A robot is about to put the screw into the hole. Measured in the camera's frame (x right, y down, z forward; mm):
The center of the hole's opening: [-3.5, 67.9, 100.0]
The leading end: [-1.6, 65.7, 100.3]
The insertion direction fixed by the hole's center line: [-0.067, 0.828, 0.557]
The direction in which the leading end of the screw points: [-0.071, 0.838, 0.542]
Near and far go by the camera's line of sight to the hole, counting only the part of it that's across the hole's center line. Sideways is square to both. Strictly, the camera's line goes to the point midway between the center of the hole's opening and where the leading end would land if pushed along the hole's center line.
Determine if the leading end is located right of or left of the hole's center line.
Right

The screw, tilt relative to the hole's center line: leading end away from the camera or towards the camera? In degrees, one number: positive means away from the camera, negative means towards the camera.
-1

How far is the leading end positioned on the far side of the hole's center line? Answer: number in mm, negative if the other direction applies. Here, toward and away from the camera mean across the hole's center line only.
1.7
